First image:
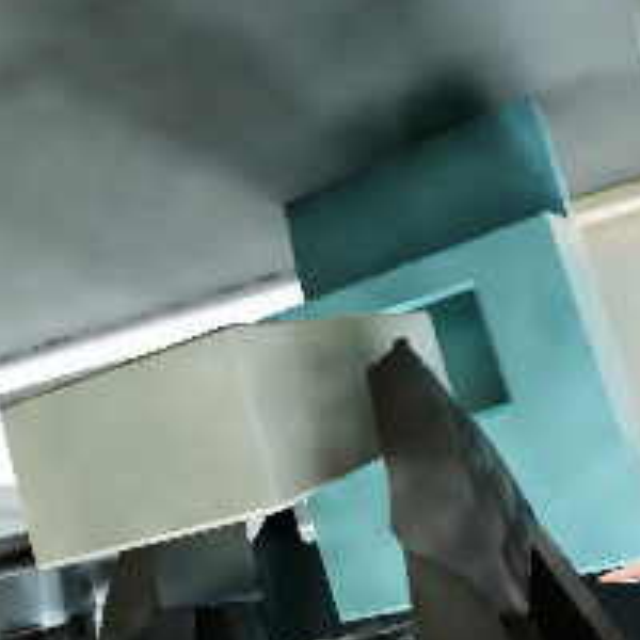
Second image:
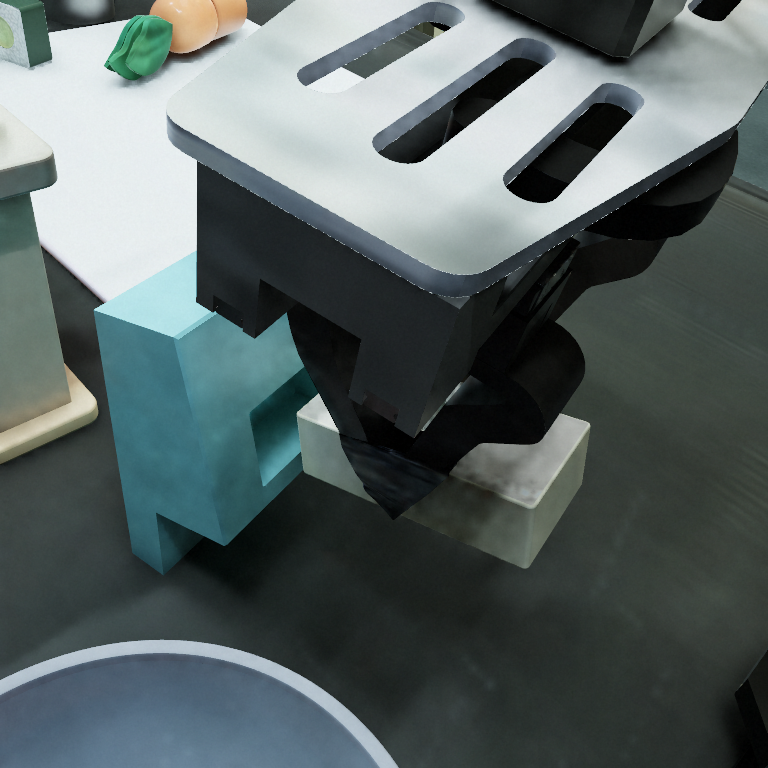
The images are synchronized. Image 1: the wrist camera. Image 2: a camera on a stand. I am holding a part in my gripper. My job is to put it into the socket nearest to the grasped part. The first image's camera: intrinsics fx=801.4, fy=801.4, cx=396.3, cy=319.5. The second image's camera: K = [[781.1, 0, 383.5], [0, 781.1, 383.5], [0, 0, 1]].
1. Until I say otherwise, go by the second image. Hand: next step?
Shift the part 3.5 mm toward the bottom of the picture and 2.9 mm to the near side. Then guide it straight in.
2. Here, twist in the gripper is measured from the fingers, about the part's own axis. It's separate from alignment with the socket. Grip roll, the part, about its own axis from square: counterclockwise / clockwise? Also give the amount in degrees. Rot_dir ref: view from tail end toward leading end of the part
clockwise, 6 degrees
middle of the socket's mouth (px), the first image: [400, 373]
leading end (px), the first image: [364, 387]
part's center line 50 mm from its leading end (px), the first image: [220, 428]
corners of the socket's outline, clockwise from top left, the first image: [297, 341], [471, 279], [514, 409], [334, 461]
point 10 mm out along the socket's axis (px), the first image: [381, 379]
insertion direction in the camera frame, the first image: [0.37, -0.05, 0.93]
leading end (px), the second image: [334, 410]
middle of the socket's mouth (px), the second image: [301, 411]
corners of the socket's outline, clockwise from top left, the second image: [248, 413], [337, 338], [345, 409], [263, 487]
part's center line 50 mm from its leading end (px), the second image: [490, 469]
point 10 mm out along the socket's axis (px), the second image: [329, 421]
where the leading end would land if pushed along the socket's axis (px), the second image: [310, 401]
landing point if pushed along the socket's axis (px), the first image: [381, 382]
